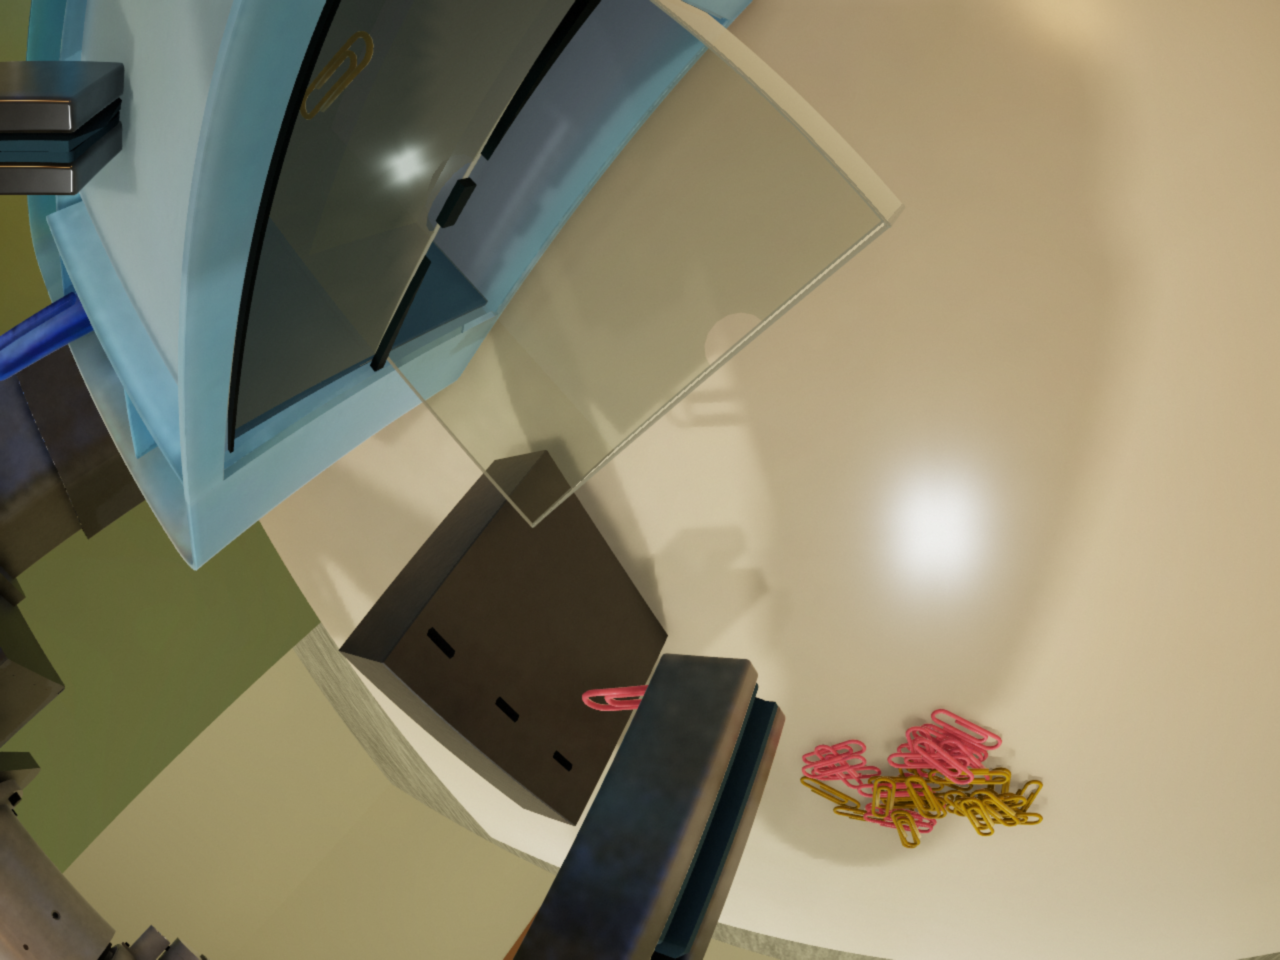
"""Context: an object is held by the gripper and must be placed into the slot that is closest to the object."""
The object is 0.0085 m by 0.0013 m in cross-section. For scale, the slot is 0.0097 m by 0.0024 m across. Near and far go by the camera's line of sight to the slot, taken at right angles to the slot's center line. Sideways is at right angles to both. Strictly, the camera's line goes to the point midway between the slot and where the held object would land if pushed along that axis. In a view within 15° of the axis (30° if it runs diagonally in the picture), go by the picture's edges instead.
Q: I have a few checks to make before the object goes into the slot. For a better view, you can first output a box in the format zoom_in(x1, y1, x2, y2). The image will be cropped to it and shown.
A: zoom_in(430, 560, 670, 800)
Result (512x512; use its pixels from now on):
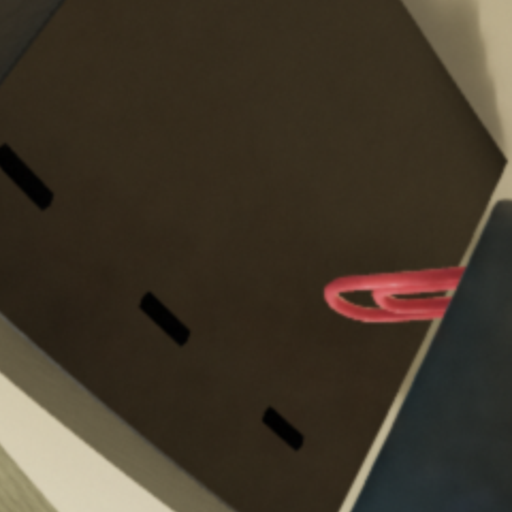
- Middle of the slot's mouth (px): (165, 319)
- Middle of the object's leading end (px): (329, 302)
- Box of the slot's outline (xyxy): [139, 292, 189, 345]
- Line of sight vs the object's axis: 56°
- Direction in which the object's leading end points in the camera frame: [-0.87, 0.24, 0.42]
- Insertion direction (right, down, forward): [-0.81, 0.11, 0.57]
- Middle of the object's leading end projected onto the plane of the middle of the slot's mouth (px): (178, 274)
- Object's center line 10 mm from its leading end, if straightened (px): (402, 313)
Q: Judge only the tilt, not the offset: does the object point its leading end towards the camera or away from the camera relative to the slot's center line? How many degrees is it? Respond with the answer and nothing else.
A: Towards, 5°
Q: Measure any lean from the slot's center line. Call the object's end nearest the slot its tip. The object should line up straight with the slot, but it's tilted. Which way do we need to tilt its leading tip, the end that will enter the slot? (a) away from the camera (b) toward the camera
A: a
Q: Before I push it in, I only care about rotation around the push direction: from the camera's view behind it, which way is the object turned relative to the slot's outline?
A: Counterclockwise
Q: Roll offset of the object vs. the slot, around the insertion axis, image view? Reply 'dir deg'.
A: ccw 4
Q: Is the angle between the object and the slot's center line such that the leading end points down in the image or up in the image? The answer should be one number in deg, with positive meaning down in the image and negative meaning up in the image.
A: 11
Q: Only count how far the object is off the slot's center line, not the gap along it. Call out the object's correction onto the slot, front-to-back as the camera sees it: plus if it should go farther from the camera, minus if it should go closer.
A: -0.7 mm
